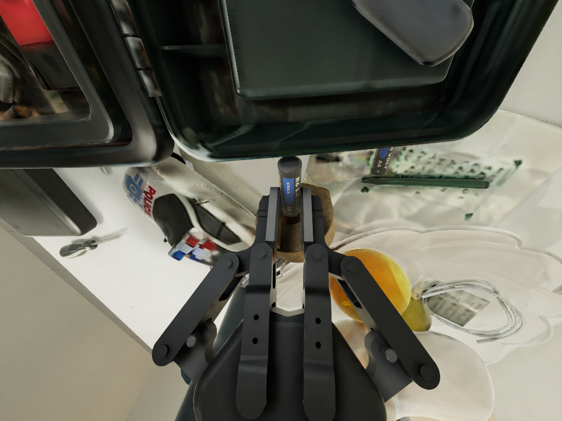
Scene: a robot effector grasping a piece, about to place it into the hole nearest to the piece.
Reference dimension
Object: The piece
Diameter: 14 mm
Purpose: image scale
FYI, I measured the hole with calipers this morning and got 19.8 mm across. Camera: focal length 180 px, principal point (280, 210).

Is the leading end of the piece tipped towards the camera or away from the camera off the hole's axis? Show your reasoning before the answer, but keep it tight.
Leading end at (291, 210)
30 mm back along its center line: (290, 185)
If it were straight, that would be at (279, 186)
The difference has a component of 2.8 px towards the camera
At about 1.11 px/mm, that's 2.8 / 1.11 = 2.5 mm
Its tail end leans asin(2.5 / 30) = 5° that way, so its leading end points away from the camera
Final answer: away
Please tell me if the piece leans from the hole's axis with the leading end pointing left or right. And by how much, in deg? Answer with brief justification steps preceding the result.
Leading end at (291, 210)
30 mm back along its center line: (290, 185)
If it were straight, that would be at (279, 186)
The difference has a component of 9.8 px right
At about 1.53 px/mm, that's 9.8 / 1.53 = 6.4 mm
Its tail end leans asin(6.4 / 30) = 12° that way, so its leading end points left
Final answer: 12° left
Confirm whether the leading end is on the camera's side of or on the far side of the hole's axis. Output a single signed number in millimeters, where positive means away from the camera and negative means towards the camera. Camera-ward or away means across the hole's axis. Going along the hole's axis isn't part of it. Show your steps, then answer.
Leading end at (291, 210), hole at (292, 213)
Gap along the axis ≈ 1.5 mm
Pushed straight in, it lands at (291, 211)
Its miss has a component of 2.3 px away from the camera
Scale that way ≈ 1.03 px/mm
Offset = 2.3 / 1.03 = 2.2 mm
Final answer: 2.2
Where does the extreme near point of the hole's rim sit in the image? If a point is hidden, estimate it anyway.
(296, 223)
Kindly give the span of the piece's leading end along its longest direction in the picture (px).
18
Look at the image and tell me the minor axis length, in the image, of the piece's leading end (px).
15
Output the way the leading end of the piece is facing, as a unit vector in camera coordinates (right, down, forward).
[0.07, 0.54, 0.84]
